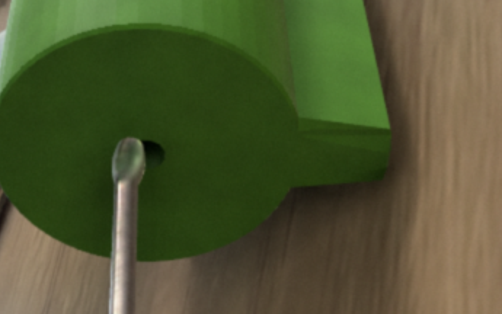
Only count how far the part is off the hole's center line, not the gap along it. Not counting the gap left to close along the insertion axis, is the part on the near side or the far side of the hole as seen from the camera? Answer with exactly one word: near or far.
near
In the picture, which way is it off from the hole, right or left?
left
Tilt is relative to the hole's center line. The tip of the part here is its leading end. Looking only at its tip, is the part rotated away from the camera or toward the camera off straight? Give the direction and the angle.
Toward the camera, 8°
